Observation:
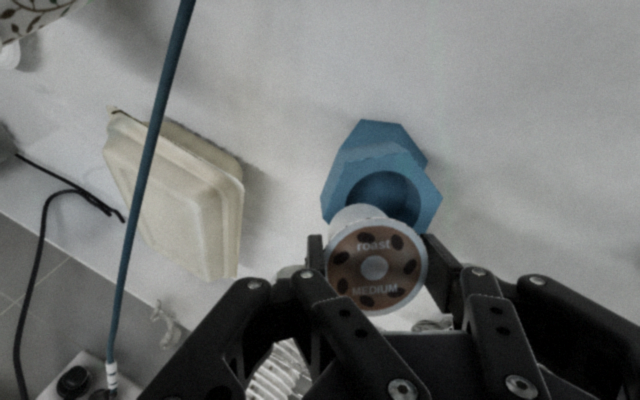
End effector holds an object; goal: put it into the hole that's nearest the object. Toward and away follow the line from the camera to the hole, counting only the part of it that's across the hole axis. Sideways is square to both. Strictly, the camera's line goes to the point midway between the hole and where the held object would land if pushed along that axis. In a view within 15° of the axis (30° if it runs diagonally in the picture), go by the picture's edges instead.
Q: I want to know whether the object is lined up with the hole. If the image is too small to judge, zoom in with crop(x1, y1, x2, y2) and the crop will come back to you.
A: crop(230, 150, 460, 380)
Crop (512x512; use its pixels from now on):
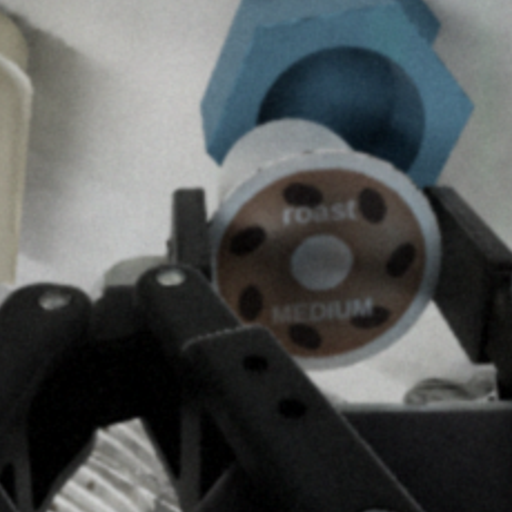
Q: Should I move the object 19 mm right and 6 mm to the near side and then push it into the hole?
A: Yes. It's already straight, so go ahead.
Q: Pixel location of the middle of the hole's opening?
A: (340, 129)
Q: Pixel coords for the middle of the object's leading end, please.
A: (286, 183)
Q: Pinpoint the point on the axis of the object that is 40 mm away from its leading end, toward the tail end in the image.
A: (317, 257)
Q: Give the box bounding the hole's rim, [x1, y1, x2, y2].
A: [255, 46, 425, 207]
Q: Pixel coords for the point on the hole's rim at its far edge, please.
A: (374, 198)
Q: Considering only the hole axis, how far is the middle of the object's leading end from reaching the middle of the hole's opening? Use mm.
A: 3 mm
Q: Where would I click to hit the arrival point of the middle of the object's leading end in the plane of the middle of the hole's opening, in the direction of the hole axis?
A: (285, 180)
